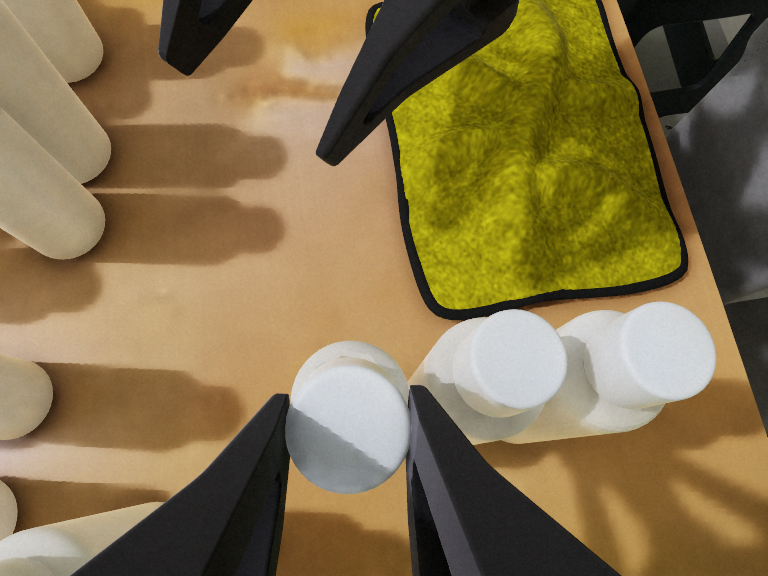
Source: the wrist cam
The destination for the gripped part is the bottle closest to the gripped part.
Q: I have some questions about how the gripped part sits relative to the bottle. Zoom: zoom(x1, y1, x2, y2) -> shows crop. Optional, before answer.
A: zoom(230, 290, 480, 540)
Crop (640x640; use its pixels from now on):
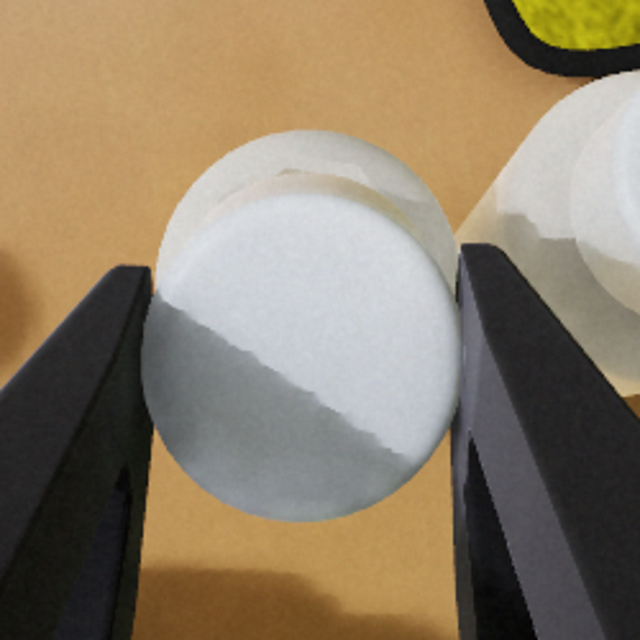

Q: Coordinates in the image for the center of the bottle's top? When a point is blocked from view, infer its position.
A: (306, 252)

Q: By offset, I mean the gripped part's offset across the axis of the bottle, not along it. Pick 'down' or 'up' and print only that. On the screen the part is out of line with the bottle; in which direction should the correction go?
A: up

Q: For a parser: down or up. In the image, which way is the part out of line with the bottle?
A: down

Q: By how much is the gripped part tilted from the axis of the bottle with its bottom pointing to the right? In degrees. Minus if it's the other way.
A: 0

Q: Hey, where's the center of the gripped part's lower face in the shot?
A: (306, 310)

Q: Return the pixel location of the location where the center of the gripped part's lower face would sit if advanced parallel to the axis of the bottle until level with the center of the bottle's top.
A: (307, 316)

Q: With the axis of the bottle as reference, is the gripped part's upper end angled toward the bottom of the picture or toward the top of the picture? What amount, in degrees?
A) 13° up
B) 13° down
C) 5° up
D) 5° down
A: B

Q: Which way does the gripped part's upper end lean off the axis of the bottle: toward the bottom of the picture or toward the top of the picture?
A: Down

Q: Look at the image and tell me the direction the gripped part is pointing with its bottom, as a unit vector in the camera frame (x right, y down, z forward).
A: [-0.05, 0.06, 1.00]
